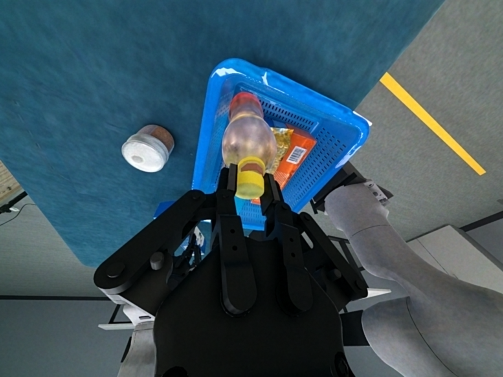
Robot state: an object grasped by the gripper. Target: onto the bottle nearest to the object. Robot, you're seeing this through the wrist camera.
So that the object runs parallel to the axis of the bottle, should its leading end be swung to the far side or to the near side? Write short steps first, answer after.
If it were straight, the object would be seen about 41° from end-on
It's seen about 54° from end-on
Its rear end leans 54 - 41 = 13° to the far side, so its leading end points to the near side
Answer: Far side

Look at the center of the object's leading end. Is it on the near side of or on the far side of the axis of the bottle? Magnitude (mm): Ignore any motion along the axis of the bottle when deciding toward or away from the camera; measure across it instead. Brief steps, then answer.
Leading end at (248, 180), bottle at (251, 178)
Gap along the axis ≈ 6.7 mm
Pushed straight on, it lands at (248, 175)
Its miss has a component of 2.9 px to the near side
Scale that way ≈ 0.77 px/mm
Offset = 2.9 / 0.77 = 3.8 mm
Answer: 3.8 mm to the near side

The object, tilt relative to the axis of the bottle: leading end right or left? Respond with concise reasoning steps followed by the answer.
Leading end at (248, 180)
10 mm back along its center line: (248, 188)
If it were straight, that would be at (248, 187)
The difference has a component of 1.0 px left
At about 1.09 px/mm, that's 1.0 / 1.09 = 0.9 mm
Its rear end leans asin(0.9 / 10) = 5° that way, so its leading end points right
Answer: Right
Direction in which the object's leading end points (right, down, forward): [0.02, -0.84, 0.54]
